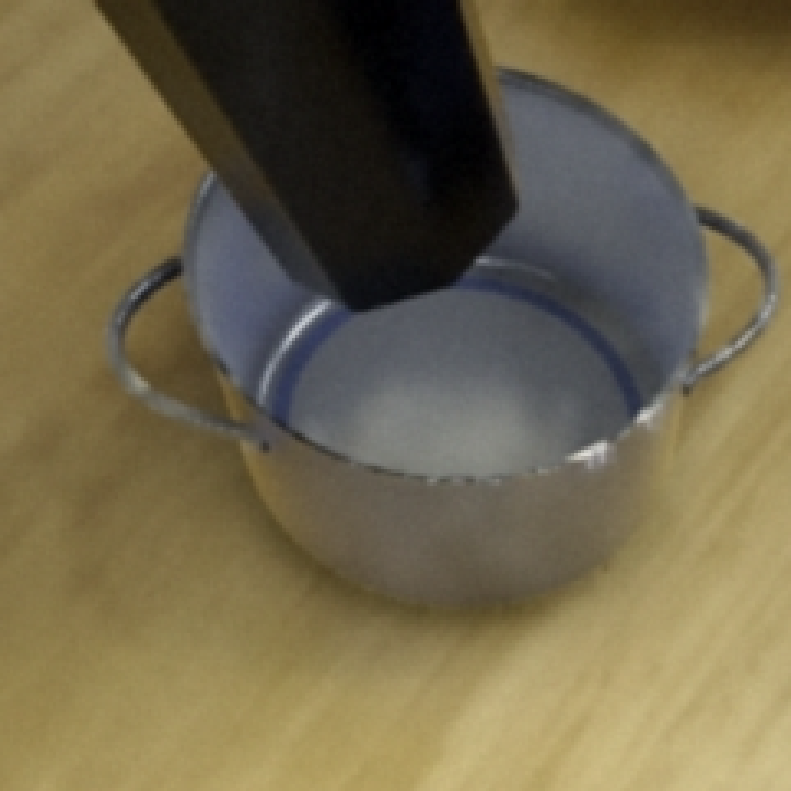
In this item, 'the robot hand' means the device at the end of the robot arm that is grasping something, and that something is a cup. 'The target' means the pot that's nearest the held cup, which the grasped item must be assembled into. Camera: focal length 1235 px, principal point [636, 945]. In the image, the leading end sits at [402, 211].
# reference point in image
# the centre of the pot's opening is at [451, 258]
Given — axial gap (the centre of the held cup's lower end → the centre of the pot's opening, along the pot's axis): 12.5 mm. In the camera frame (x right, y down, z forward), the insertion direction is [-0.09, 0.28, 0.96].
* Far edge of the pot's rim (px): [434, 63]
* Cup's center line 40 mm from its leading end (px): [312, 21]
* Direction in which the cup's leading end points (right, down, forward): [0.24, 0.32, 0.92]
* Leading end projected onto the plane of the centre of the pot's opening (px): [407, 259]
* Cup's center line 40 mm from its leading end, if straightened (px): [383, 24]
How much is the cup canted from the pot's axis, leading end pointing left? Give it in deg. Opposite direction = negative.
-19
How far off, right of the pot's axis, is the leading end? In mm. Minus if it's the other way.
-10
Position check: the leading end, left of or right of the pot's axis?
Left
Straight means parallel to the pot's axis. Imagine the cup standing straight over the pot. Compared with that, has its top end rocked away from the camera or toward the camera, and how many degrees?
Away from the camera, 5 degrees.
